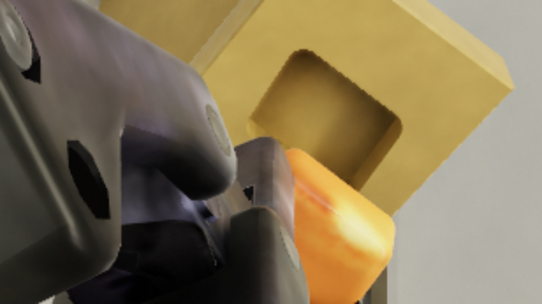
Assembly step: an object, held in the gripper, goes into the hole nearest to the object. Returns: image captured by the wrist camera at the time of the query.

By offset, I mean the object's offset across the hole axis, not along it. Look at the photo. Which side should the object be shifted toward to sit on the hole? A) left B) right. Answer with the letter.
B
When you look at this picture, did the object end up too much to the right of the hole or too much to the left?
left
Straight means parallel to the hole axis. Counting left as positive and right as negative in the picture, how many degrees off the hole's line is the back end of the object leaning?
4°
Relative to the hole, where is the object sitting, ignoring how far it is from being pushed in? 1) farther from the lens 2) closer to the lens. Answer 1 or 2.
2
